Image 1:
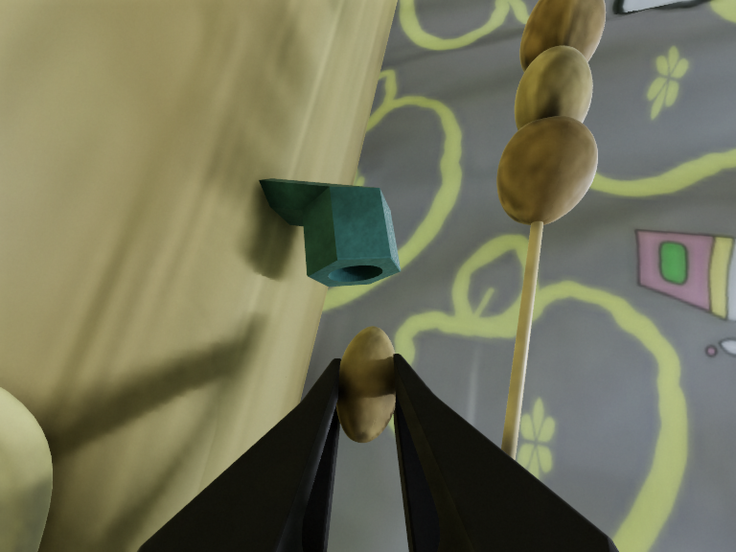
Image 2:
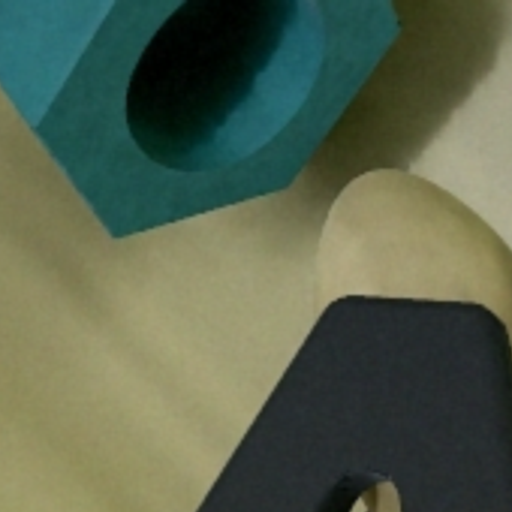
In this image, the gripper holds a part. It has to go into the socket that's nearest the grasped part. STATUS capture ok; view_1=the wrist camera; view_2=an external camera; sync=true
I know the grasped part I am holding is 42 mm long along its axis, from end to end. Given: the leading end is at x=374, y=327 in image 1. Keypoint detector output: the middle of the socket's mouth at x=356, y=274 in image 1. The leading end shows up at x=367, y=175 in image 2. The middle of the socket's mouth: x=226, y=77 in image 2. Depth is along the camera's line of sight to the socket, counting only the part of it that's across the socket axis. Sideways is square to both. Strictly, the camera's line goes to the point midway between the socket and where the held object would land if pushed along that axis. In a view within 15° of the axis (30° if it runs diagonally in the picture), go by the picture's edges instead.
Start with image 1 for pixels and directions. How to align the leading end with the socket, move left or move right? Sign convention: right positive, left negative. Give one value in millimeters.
-4.8
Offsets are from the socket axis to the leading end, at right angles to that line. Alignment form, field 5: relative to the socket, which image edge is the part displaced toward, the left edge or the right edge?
Right edge
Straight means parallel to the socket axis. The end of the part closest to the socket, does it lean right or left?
It leans right.
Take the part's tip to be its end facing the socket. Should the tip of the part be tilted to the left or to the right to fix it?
The tip should be tilted to the left.
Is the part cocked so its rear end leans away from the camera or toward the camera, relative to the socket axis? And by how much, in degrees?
toward, 20°
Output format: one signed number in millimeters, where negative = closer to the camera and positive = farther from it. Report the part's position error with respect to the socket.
4.9
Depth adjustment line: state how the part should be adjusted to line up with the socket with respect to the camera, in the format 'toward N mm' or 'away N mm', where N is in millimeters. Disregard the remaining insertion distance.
toward 4.9 mm
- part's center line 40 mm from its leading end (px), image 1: x=362, y=434
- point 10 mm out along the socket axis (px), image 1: x=358, y=296
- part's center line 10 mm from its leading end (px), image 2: x=406, y=280
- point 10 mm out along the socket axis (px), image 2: x=279, y=143
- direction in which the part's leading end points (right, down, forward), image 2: [-0.33, -0.93, 0.15]
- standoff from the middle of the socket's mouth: 22.9 mm
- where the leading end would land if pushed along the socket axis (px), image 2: x=237, y=18
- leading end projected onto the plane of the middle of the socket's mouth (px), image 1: x=367, y=276
